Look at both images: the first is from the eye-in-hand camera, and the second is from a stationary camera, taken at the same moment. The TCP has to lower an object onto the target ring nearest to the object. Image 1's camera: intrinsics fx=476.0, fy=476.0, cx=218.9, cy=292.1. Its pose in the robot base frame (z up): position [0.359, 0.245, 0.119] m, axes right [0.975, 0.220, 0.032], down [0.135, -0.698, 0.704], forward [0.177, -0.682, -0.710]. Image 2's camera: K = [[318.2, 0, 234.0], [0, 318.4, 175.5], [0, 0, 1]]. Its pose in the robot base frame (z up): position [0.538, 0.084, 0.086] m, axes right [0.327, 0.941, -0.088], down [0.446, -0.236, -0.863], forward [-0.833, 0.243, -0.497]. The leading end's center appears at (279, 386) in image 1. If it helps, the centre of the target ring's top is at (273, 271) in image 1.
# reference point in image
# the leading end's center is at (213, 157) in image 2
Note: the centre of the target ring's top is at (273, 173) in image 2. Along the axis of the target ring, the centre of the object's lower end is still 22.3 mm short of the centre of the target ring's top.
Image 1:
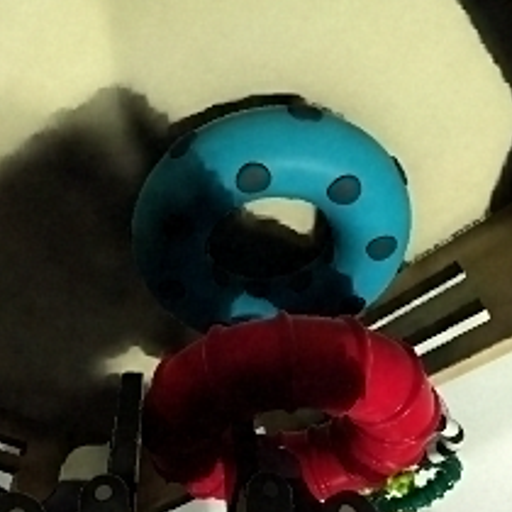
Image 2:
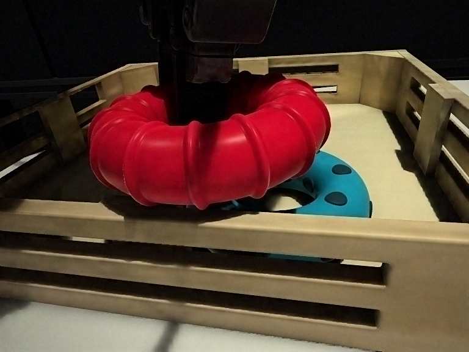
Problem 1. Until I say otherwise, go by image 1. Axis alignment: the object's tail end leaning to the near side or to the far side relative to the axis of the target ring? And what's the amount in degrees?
far side, 1°
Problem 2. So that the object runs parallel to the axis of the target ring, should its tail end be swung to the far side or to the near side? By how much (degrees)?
near side, 1°
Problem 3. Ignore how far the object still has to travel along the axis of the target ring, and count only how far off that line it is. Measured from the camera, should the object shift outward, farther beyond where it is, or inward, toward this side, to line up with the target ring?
Inward
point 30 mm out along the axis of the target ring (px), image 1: (285, 341)
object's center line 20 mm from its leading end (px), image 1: (286, 439)
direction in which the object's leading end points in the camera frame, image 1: [-0.02, -0.71, 0.70]
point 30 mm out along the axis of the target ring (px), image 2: (272, 119)
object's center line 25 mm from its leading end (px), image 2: (205, 101)
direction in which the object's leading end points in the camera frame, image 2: [0.10, 0.86, 0.49]
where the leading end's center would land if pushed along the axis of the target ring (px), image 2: (219, 199)
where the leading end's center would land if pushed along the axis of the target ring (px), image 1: (272, 337)
